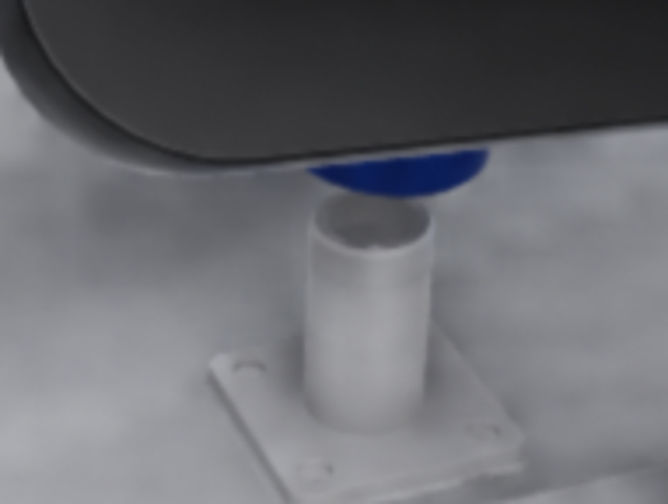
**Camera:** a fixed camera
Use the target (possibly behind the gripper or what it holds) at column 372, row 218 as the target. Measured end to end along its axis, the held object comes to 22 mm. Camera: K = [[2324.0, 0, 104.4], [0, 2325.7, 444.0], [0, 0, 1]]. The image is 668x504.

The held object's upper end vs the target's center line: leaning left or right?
Right
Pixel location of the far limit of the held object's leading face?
[385, 91]
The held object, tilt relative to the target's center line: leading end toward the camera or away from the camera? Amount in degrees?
Away, 0.1°
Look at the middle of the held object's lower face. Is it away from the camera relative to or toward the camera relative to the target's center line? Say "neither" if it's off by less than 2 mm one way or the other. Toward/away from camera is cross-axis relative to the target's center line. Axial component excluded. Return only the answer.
Away
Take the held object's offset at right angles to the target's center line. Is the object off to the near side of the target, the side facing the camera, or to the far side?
far
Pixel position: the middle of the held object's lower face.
[383, 144]
